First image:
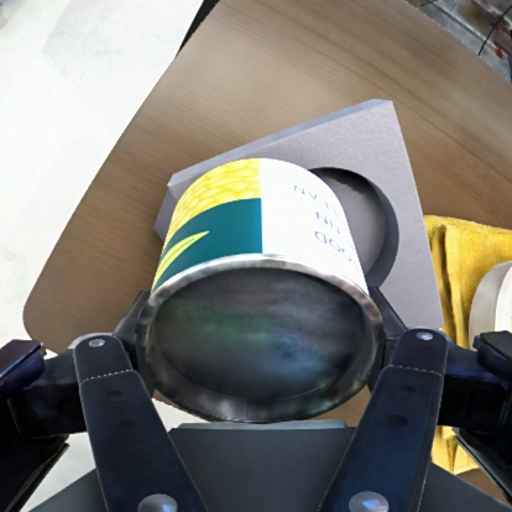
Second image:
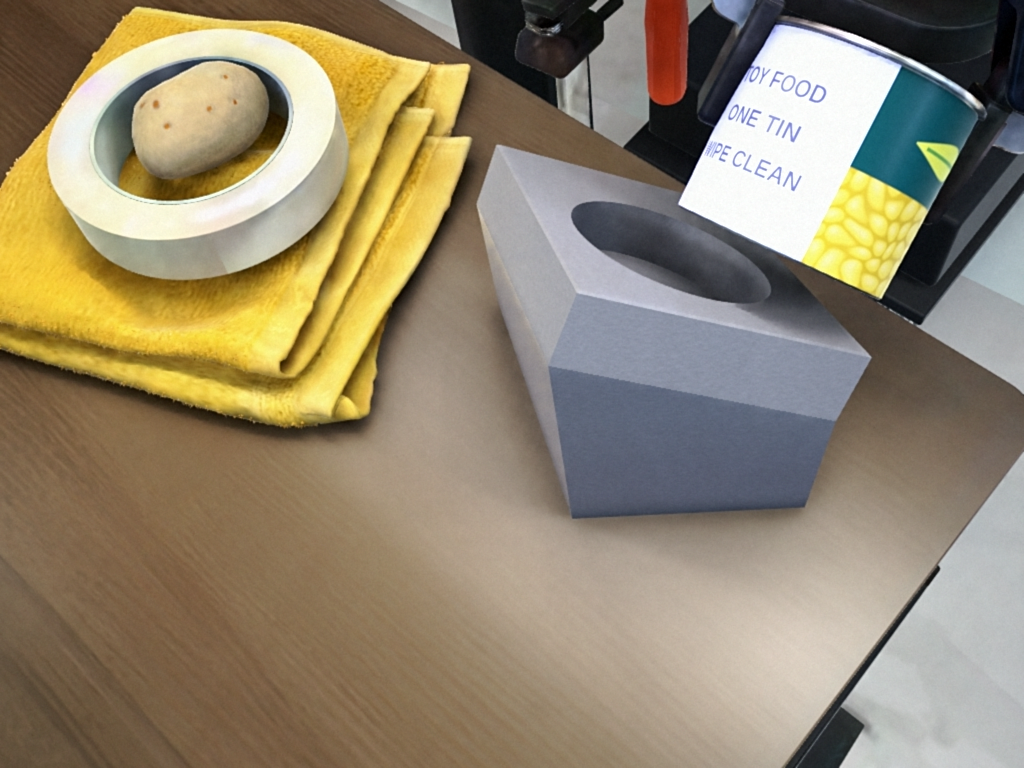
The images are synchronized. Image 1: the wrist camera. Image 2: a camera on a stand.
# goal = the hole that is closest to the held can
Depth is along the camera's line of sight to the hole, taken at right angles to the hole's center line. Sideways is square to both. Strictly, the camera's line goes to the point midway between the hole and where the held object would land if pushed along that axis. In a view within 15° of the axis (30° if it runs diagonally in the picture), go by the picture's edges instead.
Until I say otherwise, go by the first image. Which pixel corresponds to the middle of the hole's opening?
(324, 246)

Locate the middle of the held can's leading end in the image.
(258, 239)

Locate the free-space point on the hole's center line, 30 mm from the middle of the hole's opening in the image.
(343, 277)

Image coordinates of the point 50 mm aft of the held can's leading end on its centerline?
(259, 343)

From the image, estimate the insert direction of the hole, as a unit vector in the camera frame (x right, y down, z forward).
[-0.08, -0.41, 0.91]

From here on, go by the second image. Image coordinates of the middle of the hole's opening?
(671, 249)

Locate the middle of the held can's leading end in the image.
(776, 252)

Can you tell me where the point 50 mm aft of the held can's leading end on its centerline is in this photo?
(860, 88)

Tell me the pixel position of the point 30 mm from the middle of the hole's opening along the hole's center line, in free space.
(711, 156)

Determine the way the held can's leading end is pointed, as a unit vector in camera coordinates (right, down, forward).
[-0.41, 0.89, 0.22]

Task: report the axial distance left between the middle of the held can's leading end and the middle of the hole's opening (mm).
13 mm

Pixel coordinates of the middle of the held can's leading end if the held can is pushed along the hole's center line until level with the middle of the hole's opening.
(758, 291)

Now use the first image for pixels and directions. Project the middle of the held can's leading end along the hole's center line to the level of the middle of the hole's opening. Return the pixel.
(255, 228)

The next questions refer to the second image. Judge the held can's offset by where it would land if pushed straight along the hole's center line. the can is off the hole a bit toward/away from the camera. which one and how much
toward, 3 mm

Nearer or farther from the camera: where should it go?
farther

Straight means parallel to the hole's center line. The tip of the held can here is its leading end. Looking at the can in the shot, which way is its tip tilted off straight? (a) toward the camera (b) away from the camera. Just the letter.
a

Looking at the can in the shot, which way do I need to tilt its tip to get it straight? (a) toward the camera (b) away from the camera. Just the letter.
b

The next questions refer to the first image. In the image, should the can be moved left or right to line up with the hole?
Right

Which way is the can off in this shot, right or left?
It's off to the left.

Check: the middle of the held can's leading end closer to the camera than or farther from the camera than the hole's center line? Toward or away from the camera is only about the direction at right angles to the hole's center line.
Closer

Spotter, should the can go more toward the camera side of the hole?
No
